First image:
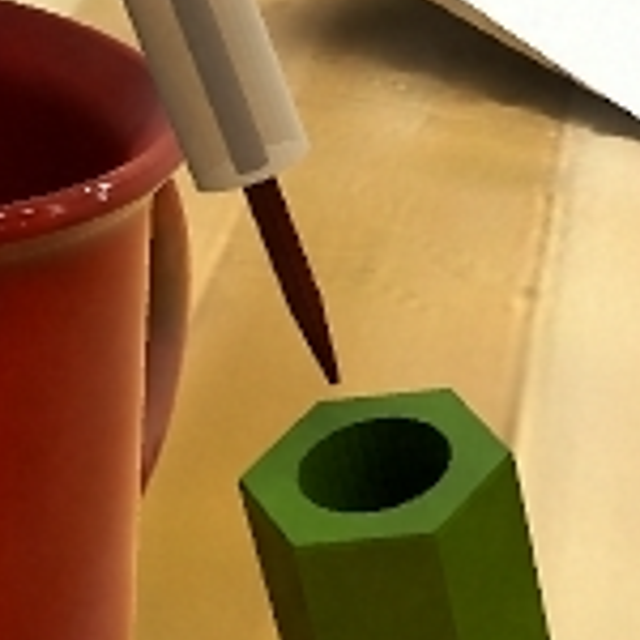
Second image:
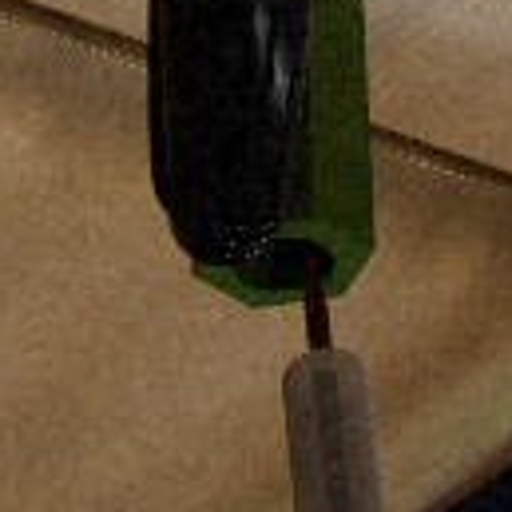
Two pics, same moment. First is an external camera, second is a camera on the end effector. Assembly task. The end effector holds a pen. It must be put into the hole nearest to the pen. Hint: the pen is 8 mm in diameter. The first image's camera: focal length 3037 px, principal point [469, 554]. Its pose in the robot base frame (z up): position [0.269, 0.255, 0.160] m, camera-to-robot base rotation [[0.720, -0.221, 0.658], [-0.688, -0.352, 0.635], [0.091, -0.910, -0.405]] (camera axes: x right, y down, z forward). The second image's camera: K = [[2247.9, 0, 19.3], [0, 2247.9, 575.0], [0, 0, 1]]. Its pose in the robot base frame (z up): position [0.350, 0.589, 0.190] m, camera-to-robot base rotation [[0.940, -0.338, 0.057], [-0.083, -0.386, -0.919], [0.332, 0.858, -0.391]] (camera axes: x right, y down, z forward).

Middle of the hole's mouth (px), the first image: [374, 464]
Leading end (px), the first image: [335, 382]
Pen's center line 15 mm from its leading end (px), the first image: [258, 181]
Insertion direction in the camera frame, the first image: [0.17, 0.78, 0.61]
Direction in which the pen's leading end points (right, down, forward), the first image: [0.32, 0.86, 0.39]
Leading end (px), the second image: [310, 260]
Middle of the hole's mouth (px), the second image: [282, 264]
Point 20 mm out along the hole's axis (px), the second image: [288, 442]
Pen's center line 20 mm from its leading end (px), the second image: [327, 409]
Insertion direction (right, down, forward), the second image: [0.02, -0.92, 0.39]
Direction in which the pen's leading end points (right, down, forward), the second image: [0.00, -0.78, 0.63]
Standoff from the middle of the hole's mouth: 3.0 mm
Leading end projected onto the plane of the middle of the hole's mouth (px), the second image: [309, 234]
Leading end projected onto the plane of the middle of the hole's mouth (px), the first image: [343, 418]

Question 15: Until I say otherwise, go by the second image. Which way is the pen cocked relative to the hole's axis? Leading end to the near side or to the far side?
Far side

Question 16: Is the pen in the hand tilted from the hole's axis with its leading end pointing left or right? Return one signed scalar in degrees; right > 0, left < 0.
-3.0

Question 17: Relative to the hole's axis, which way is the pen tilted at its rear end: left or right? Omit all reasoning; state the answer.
Right

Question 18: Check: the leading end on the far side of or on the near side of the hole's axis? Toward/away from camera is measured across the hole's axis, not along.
Near side

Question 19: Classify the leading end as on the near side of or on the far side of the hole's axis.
Near side

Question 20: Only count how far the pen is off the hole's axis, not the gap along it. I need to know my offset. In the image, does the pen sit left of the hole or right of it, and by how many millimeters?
Right of it, 2.7 mm

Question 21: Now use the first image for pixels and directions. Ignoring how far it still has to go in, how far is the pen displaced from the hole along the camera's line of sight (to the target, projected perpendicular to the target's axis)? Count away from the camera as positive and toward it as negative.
+6.1 mm

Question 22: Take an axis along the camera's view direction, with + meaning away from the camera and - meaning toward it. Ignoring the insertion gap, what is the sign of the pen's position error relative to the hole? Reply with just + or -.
+
